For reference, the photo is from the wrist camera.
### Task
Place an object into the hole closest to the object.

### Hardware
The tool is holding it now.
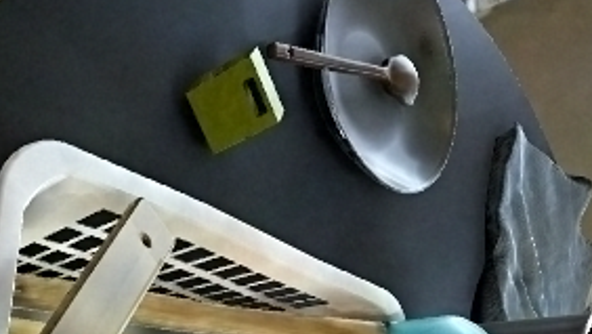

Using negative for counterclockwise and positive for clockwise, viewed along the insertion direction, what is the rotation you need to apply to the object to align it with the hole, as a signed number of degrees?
+8°

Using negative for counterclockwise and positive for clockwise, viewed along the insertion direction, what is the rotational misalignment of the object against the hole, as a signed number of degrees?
-8°

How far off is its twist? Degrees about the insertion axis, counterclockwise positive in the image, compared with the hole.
+8

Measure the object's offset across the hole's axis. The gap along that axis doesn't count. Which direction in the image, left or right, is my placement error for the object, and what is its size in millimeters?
Left, 11 mm

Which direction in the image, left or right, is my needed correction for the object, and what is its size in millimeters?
Right, 11 mm

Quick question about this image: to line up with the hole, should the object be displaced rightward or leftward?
It should be displaced rightward.

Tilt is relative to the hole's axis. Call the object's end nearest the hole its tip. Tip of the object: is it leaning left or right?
Right.

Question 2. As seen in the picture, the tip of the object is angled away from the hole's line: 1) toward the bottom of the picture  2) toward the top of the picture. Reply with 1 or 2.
2

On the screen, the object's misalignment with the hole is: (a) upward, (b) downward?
(a) upward

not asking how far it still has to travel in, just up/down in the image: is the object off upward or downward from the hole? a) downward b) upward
b
